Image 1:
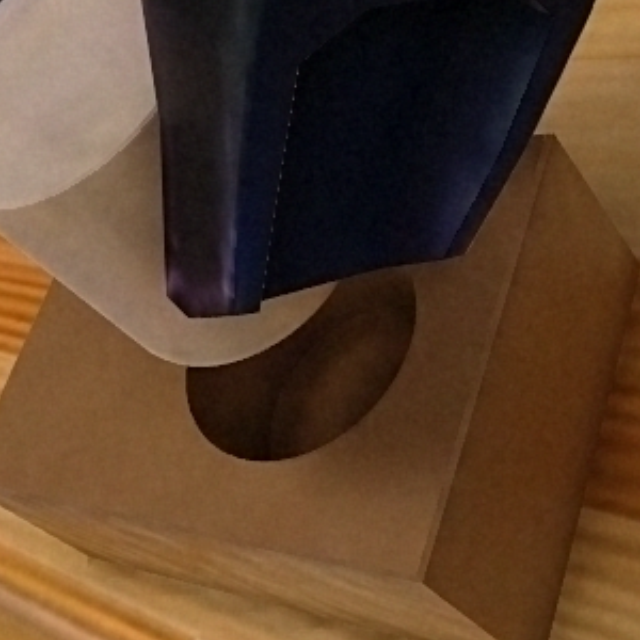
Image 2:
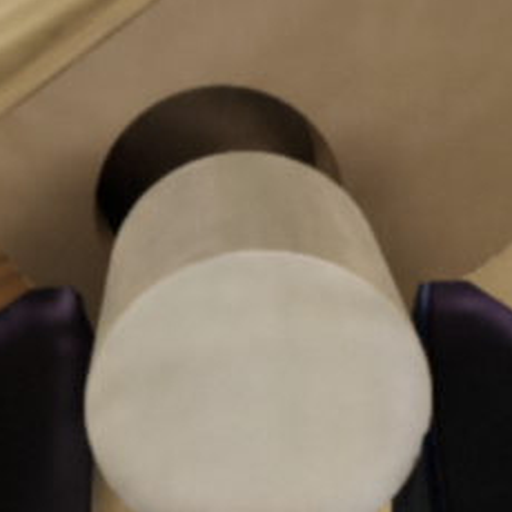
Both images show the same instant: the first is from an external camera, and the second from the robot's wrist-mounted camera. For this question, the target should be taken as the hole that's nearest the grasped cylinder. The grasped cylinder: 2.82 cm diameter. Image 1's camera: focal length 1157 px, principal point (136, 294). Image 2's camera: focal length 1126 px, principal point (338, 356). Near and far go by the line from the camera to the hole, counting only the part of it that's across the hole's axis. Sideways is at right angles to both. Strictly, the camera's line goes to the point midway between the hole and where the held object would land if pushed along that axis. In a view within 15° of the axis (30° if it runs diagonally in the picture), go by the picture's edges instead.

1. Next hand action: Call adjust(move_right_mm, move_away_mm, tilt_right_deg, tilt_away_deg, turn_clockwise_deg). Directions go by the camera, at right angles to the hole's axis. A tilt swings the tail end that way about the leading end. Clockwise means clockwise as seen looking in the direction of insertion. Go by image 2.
adjust(0.4, -3.3, 5, 1, 0)
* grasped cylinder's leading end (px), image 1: (235, 241)
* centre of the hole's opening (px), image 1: (294, 339)
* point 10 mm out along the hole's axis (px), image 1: (243, 292)
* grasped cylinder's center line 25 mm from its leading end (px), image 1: (90, 97)
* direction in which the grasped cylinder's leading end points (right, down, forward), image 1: [0.56, 0.46, 0.69]
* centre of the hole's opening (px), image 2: (222, 211)
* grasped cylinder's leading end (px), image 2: (246, 282)
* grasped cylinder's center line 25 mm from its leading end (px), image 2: (258, 388)
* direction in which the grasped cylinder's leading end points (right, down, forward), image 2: [-0.11, -0.42, 0.90]
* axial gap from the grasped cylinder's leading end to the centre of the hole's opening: 15.0 mm
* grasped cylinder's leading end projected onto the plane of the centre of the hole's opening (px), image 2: (229, 238)
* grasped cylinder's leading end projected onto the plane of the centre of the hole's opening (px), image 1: (312, 314)
